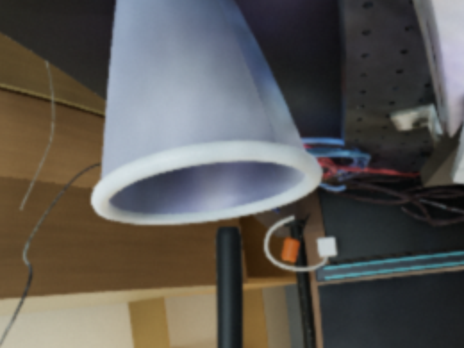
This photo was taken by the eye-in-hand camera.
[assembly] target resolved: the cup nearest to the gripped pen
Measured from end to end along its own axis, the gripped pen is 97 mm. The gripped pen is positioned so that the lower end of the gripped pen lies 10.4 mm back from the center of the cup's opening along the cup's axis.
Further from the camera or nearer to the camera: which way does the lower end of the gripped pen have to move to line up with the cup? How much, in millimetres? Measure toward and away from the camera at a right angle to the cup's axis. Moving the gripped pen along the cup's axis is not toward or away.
Hard to tell from this view: probably between 12.0 mm nearer and 0.0 mm. I'd look again from closer, or from another side.

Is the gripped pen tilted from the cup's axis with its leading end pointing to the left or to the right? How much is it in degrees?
Right, 6°

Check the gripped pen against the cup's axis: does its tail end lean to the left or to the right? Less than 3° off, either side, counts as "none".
Left
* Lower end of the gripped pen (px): [227, 228]
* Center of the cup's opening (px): [208, 199]
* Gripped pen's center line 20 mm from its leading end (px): [229, 277]
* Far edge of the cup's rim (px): [213, 219]
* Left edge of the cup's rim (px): [109, 215]
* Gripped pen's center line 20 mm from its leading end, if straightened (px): [234, 276]
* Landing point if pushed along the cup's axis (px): [224, 203]
